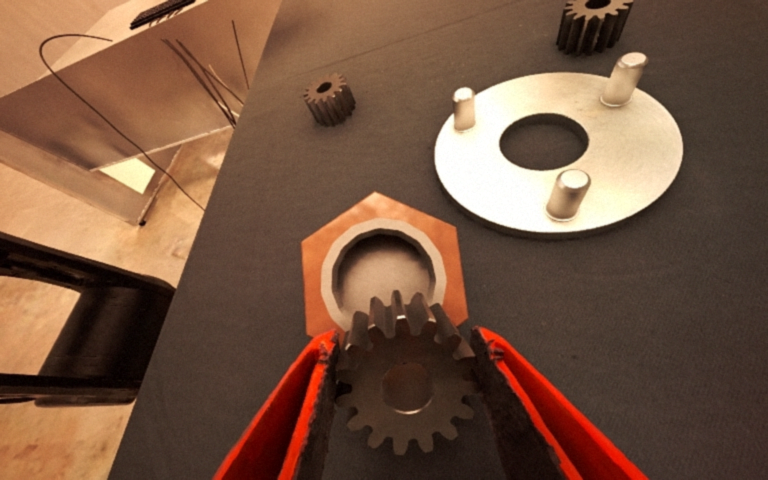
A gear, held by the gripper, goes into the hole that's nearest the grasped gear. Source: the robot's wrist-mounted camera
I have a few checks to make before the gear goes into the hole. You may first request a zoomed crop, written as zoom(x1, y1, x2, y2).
zoom(230, 120, 590, 480)
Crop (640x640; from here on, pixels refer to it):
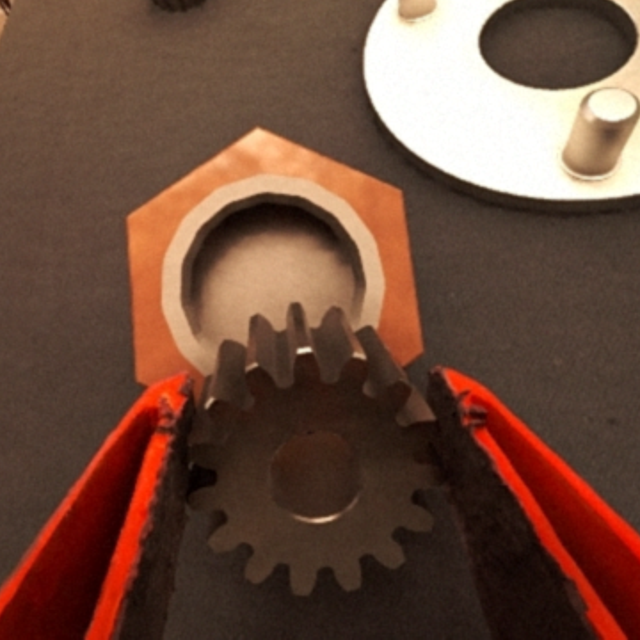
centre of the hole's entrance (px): (273, 284)
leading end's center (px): (304, 399)
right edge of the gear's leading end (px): (404, 399)
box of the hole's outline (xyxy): [180, 192, 366, 379]
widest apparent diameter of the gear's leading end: 200 px
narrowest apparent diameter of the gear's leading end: 190 px
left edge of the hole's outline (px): (179, 284)
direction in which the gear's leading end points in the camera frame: [-0.02, -0.11, 0.99]
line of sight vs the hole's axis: 1°
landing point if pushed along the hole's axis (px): (301, 392)
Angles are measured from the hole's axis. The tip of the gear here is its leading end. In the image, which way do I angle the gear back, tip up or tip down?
Tip down
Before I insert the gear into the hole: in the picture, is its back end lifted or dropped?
Dropped
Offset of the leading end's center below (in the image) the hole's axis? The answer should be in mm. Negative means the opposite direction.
24.1
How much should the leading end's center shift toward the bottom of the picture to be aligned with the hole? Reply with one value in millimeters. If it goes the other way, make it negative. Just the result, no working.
-24.1
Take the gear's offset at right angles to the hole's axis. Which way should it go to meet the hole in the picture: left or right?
Left
